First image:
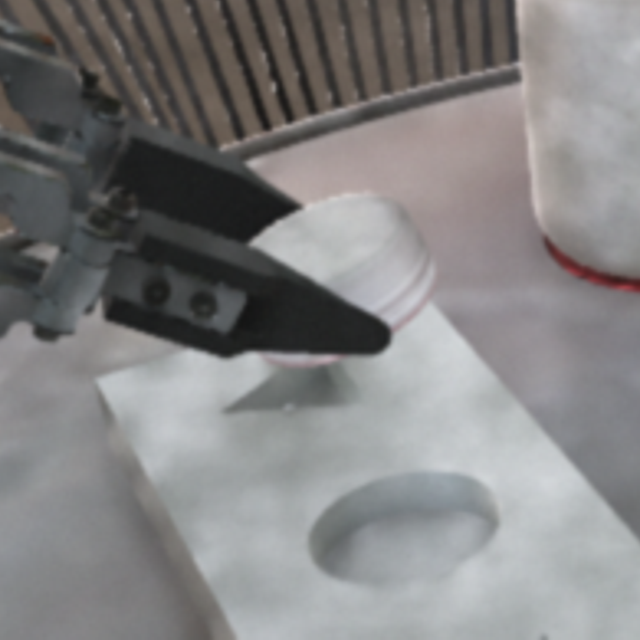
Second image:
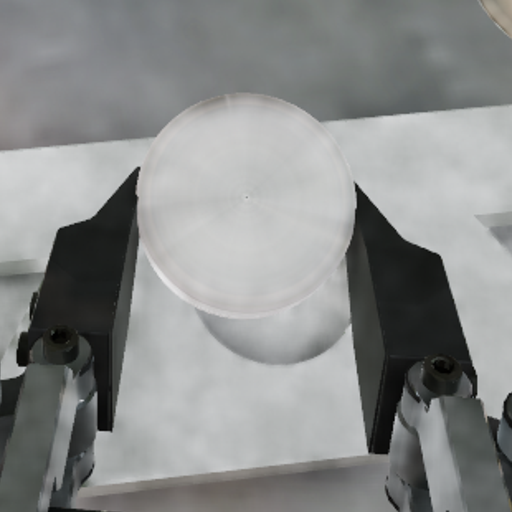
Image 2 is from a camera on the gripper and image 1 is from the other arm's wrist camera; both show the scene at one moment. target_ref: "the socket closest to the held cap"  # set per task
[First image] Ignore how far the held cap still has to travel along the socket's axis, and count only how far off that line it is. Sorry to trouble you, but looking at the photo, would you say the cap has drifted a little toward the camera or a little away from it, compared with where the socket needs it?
away
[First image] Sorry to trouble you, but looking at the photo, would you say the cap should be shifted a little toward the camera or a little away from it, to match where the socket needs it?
toward
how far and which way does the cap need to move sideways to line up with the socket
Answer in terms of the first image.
4.3 mm right
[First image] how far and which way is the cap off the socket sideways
4.3 mm left
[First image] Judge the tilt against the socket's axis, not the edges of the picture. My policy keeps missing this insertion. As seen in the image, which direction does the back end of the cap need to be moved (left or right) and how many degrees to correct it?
Right, 13 degrees
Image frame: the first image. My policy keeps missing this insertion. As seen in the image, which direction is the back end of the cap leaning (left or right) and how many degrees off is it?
Left, 13 degrees
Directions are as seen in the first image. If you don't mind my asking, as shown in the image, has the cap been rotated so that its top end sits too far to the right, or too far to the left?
Its top end sits 13° too far to the left.
